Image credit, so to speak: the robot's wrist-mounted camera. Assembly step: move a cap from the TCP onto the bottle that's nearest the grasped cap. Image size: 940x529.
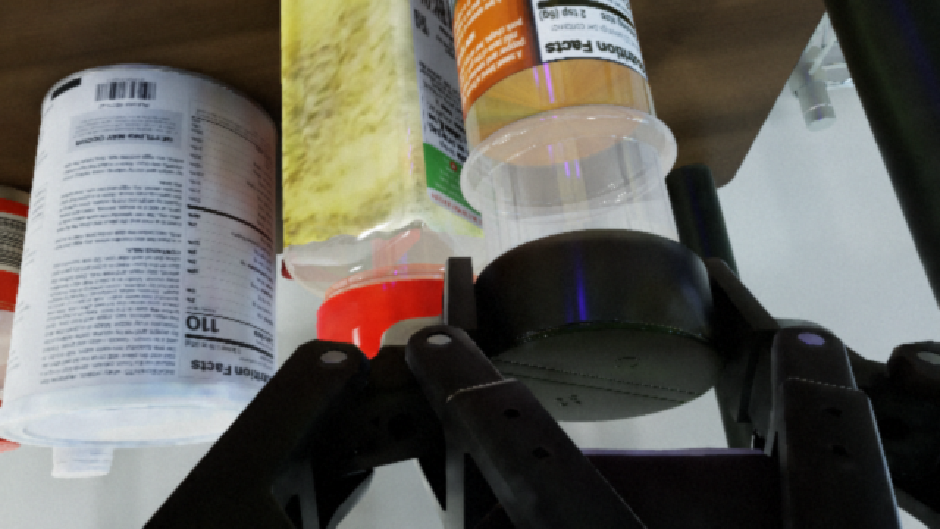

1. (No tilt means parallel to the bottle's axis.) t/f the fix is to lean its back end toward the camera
false
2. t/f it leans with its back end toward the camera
true
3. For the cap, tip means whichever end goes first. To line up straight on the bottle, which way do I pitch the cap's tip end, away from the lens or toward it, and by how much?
Toward the lens, 12°
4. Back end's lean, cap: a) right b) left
b
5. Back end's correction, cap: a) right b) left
a
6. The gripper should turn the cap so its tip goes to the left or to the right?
So the tip goes to the left.
